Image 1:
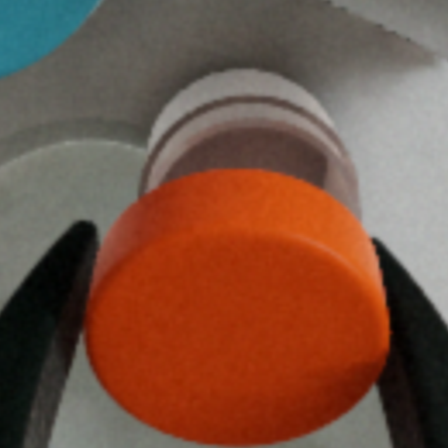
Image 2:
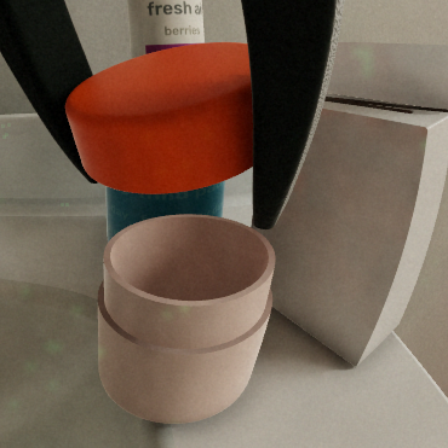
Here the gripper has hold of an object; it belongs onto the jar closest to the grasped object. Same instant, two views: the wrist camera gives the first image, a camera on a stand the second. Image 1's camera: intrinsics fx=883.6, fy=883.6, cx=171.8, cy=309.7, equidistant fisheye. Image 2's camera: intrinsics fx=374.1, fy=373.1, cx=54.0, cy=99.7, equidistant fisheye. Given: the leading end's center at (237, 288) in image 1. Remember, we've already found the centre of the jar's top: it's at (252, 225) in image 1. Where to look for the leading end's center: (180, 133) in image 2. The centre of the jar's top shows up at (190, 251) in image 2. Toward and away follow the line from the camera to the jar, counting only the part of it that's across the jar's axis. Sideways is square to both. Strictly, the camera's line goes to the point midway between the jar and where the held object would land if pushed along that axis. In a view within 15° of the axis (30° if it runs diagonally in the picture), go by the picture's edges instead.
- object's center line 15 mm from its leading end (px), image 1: (236, 342)
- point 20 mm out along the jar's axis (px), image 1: (257, 259)
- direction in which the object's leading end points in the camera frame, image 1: [0.06, -0.66, 0.74]
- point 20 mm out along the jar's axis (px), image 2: (194, 188)
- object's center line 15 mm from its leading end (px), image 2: (169, 81)
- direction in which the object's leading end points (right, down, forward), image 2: [0.30, 0.92, 0.27]
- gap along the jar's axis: 35 mm
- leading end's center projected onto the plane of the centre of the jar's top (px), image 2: (176, 246)
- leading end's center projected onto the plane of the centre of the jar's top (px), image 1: (232, 225)

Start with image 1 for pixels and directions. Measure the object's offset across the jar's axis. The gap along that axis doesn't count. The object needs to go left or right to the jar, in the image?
Right

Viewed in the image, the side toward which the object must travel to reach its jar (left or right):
Right

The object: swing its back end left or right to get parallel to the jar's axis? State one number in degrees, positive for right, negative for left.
3.7

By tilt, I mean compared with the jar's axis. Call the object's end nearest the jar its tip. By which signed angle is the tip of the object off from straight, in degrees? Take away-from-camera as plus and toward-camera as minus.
-15.4°
